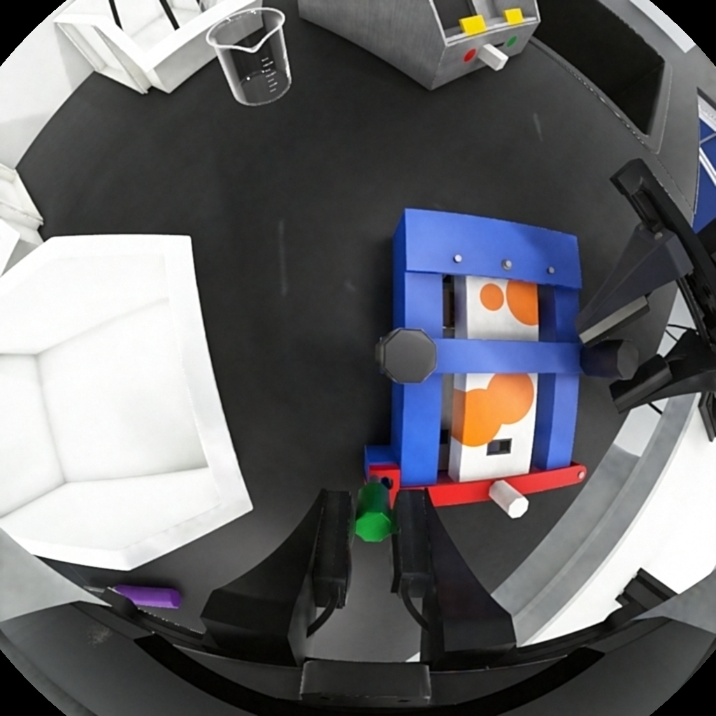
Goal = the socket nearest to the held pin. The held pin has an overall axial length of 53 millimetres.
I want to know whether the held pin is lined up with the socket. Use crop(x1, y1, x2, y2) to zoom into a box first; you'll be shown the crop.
crop(310, 420, 410, 520)
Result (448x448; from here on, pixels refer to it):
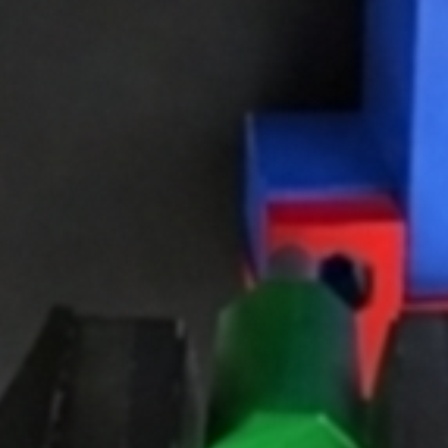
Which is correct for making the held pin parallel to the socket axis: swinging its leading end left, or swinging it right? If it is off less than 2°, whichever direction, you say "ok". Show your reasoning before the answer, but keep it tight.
Leading end at (291, 250)
30 mm back along its center line: (287, 362)
If it were straight, that would be at (320, 362)
The difference has a component of 30.9 px left
At about 10.16 px/mm, that's 30.9 / 10.16 = 3.0 mm
Its back end leans asin(3.0 / 30) = 6° that way, so its leading end points right
Answer: left
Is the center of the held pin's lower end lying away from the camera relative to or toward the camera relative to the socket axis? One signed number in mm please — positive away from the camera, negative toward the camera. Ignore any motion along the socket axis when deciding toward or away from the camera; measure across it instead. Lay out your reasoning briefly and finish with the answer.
Leading end at (291, 250), socket at (336, 285)
Gap along the axis ≈ 0.6 mm
Pushed straight in, it lands at (290, 248)
Its miss has a component of 47.6 px toward the camera
Scale that way ≈ 7.49 px/mm
Offset = 47.6 / 7.49 = 6.4 mm
Answer: -6.4
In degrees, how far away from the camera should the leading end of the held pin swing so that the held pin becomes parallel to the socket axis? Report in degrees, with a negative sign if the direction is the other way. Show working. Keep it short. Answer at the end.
If it were straight, the held pin would be seen about 23° from end-on
It's seen about 22° from end-on
Its back end leans 23 - 22 = 1° toward the camera, so its leading end points away from the camera
Answer: -1
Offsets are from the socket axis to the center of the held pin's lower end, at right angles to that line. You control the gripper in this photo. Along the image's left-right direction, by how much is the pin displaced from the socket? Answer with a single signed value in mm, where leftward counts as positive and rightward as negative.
+4.1 mm
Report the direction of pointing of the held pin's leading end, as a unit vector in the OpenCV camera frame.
[0.06, -0.02, 1.00]
